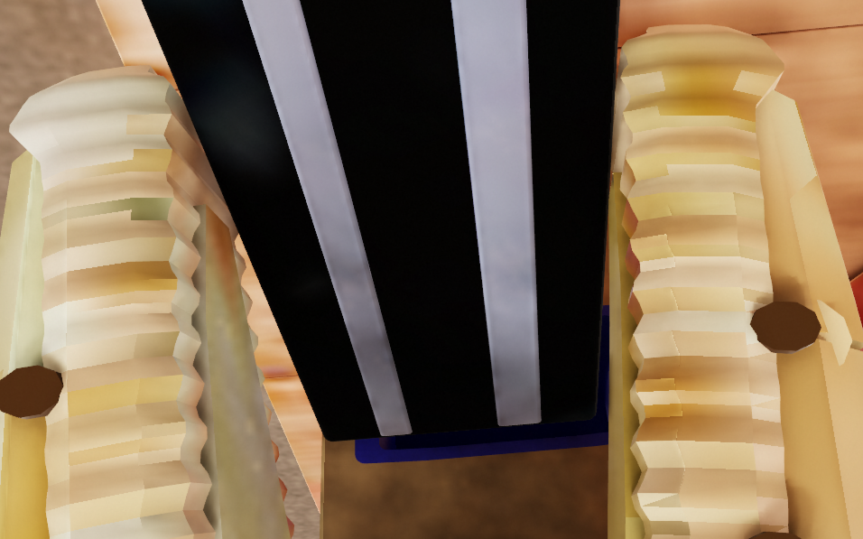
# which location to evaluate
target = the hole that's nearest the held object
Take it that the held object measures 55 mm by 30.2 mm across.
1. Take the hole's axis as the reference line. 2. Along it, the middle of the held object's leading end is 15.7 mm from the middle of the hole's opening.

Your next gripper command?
Shift the held object 9.4 mm right and 6.5 mm farther from the camera. Then guide it straight in.
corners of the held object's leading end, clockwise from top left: (328, 323), (578, 301), (597, 422), (324, 445)
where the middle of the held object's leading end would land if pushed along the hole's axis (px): (460, 408)
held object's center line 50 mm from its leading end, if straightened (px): (438, 212)
